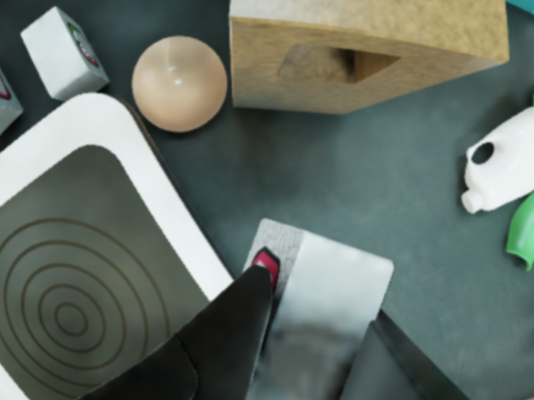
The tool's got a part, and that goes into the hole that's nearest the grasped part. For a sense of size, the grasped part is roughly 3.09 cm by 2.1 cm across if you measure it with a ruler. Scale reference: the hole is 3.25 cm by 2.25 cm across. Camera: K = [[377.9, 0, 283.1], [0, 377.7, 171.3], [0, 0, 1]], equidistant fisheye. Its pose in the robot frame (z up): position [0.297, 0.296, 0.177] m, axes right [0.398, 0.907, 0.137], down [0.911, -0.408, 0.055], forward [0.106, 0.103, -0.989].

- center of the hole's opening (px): [330, 67]
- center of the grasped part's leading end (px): [321, 237]
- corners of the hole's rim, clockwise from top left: [292, 42], [405, 57], [355, 84], [274, 76]
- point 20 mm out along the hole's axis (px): [326, 153]
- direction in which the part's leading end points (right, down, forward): [0.34, -0.93, 0.14]
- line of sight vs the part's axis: 89 degrees
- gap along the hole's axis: 38.1 mm
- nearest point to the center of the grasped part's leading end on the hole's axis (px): [320, 232]
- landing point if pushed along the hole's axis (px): [332, 61]
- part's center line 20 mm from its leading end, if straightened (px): [314, 321]
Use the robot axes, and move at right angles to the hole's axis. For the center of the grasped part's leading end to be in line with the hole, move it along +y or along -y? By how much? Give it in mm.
1.0 mm +y
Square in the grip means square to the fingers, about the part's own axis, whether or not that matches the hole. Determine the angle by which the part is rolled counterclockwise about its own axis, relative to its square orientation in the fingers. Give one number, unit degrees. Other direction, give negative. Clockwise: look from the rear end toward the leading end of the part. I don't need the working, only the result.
-10
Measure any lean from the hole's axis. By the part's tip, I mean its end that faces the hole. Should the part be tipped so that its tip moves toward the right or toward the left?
Its tip should move toward the left.
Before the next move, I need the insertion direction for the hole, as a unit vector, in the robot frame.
[-0.89, 0.45, 0.00]
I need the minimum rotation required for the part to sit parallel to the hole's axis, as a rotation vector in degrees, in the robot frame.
[4, 8, 18]
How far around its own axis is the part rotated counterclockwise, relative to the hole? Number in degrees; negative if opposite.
-9
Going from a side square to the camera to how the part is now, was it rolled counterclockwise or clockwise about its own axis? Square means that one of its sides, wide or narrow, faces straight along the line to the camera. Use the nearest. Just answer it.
clockwise
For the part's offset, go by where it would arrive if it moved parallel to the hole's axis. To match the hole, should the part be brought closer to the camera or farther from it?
Farther
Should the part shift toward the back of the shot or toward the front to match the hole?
Toward the back
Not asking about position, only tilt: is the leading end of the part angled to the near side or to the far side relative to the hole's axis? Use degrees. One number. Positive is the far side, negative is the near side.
+13
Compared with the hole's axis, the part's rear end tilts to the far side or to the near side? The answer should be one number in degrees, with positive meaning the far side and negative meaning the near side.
-13
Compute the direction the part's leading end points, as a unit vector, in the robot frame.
[-0.70, 0.70, -0.15]
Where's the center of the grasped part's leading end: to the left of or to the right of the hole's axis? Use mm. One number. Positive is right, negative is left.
+0.3
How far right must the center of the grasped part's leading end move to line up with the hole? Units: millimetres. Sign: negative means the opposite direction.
-0.3
